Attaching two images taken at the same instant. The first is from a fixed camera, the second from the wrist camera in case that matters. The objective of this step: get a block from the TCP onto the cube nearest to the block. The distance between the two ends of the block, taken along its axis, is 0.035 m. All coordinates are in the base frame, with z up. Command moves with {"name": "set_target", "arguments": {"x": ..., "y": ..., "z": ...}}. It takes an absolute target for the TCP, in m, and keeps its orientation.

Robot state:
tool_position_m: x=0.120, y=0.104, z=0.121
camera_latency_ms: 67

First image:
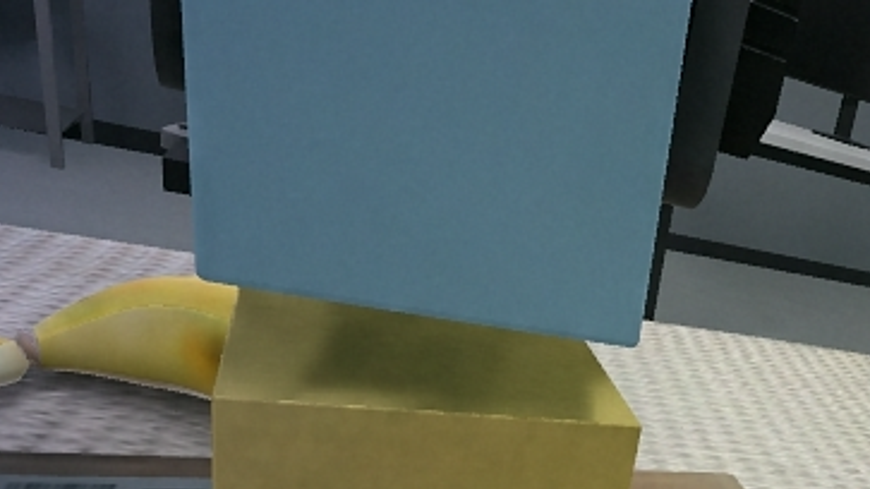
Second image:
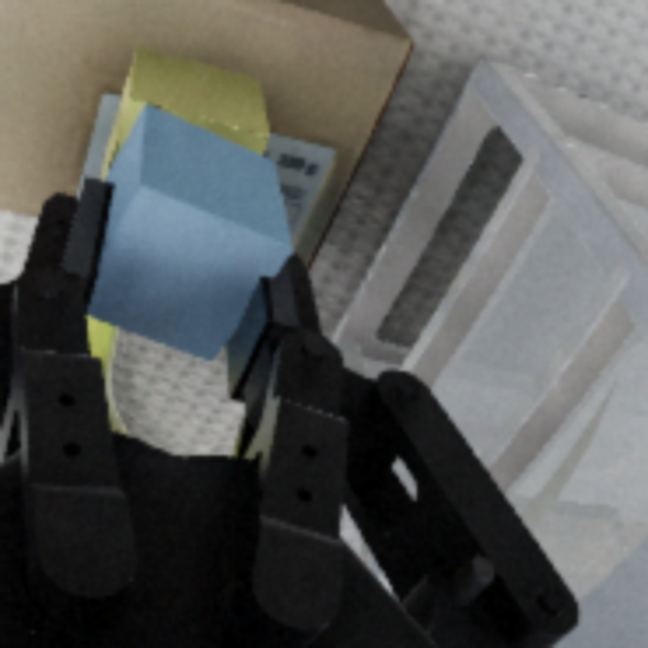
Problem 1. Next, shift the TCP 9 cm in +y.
{"name": "set_target", "arguments": {"x": 0.120, "y": 0.194, "z": 0.121}}

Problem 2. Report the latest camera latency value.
67 ms

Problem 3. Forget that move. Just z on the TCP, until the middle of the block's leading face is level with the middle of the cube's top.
{"name": "set_target", "arguments": {"x": 0.120, "y": 0.104, "z": 0.112}}
